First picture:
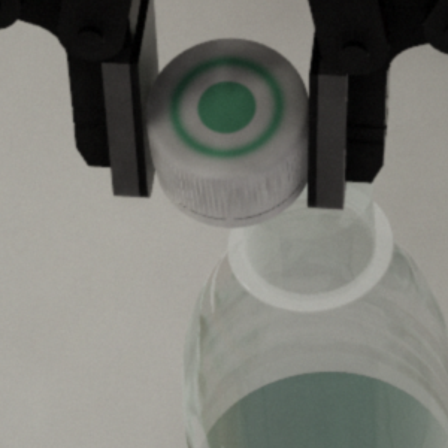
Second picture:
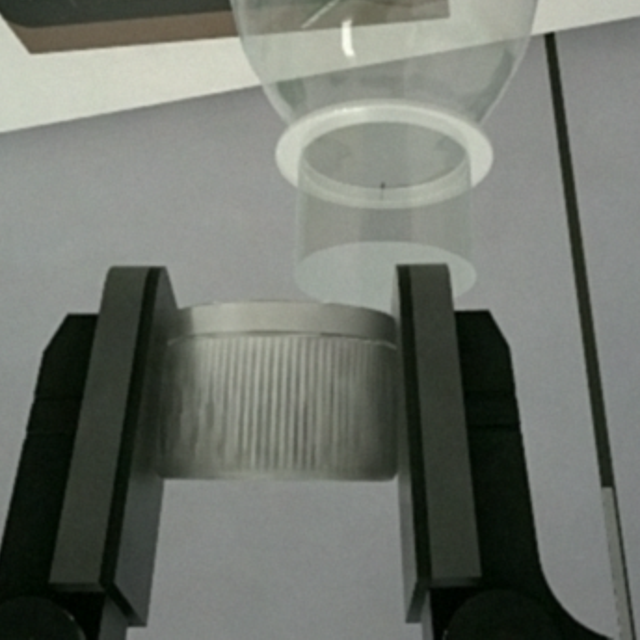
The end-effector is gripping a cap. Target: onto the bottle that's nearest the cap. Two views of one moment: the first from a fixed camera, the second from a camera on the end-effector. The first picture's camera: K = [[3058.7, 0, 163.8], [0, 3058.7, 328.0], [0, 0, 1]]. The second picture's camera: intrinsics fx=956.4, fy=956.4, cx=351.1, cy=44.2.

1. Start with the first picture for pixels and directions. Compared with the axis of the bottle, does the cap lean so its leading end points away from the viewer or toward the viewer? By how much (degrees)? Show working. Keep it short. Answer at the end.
If it were straight, the cap would be seen about 38° from end-on
It's seen about 28° from end-on
Its tail end leans 38 - 28 = 10° toward the viewer, so its leading end points away from the viewer
=> Away, 10 deg
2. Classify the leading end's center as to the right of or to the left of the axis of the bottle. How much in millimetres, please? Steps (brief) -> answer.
Leading end at (234,157), bottle at (306,186)
Gap along the axis ≈ 6.3 mm
Pushed straight on, it lands at (236,177)
Its miss has a component of 69.7 px to the left
Scale that way ≈ 5.28 px/mm
Offset = 69.7 / 5.28 = 13.2 mm
=> Left, 13.2 mm
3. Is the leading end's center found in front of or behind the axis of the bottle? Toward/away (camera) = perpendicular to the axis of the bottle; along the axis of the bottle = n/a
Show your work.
The first picture: leading end at (234,157), bottle at (306,186)
The second picture: leading end at (283,318), bottle at (384,278)
Let g be the gap along the axis, d the offset away from the first picture's camera, and s the offset to the right in the first picture
s ≈ -13.2 mm
In the first picture it looks 6.2 mm out along the axis: 0.61 g + 0.79 d + 0.01 s = 6.2
In the second picture it looks 5.2 mm out along the axis: 0.93 g - 0.36 d - 0.04 s = 5.2
Solving: g = 6.3 mm, d = 3.2 mm
=> Behind
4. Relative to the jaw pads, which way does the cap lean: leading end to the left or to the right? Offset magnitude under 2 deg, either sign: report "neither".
neither
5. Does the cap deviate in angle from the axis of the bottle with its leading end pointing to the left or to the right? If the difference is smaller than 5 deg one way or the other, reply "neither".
neither
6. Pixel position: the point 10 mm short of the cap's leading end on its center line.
(230,132)
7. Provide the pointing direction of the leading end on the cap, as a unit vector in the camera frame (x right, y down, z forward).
[0.09, 0.42, 0.90]
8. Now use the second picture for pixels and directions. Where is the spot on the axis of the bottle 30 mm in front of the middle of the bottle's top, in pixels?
(386,518)
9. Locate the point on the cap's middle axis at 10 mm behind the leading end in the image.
(280,398)
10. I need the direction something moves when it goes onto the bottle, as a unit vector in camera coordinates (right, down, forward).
[0.01, -0.82, 0.58]
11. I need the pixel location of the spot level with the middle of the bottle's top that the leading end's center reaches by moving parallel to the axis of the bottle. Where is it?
(286,274)
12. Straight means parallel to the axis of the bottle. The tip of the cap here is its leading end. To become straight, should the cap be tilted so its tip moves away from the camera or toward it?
It should be tilted so its tip moves away from the camera.
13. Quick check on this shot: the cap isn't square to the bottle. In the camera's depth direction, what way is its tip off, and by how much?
Toward the camera, 10°
